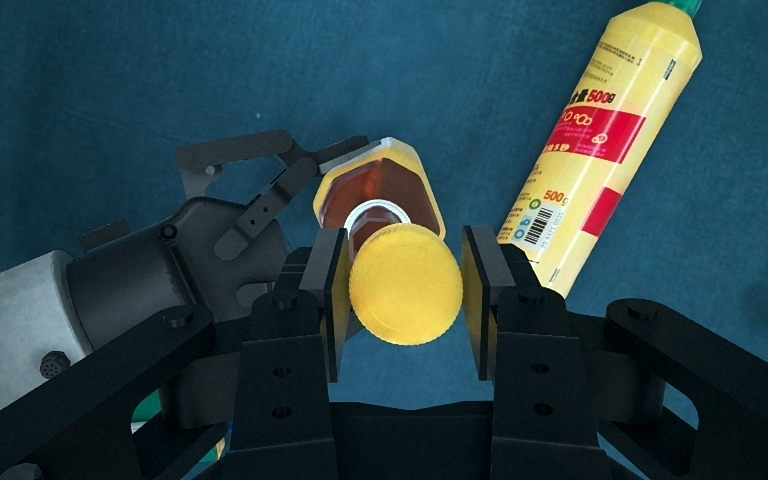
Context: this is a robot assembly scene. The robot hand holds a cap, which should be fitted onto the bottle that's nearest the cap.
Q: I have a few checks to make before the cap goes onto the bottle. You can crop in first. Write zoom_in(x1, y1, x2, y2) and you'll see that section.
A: zoom_in(240, 130, 500, 390)
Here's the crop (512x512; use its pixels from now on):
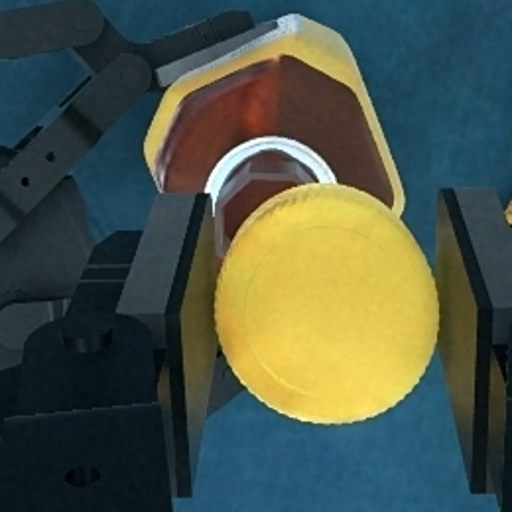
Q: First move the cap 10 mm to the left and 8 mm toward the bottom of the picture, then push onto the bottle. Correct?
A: Not yet. Tilt the cap's rear end 6.7° toward the bottom of the picture, pivoting on its leading end. Then make that move, and guide it straight on.
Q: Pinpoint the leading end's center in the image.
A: (328, 287)
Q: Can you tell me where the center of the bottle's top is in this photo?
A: (270, 230)
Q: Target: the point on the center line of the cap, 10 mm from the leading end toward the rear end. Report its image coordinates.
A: (329, 299)
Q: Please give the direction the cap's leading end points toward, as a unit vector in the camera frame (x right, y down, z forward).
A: [0.02, -0.09, 1.00]
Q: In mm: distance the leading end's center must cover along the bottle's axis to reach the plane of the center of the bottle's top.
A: Can't tell exactly from nearly end-on: probably 50 to 75 mm. A side view would settle it.
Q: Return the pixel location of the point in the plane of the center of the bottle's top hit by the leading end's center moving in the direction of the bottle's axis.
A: (320, 191)
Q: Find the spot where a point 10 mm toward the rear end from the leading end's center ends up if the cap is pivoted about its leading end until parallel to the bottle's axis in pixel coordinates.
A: (329, 308)
